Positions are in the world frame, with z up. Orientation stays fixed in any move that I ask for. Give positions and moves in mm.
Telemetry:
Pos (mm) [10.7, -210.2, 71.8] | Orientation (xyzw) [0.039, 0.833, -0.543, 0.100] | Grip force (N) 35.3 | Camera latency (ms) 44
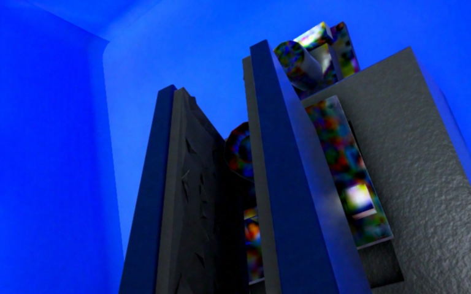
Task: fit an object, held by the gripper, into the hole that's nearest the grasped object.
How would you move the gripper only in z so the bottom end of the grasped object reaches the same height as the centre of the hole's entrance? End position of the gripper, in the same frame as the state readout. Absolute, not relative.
[10.7, -210.2, 66.4]

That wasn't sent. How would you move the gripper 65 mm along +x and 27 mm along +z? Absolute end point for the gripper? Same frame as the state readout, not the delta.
[75.7, -210.2, 98.8]

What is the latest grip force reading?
35.3 N
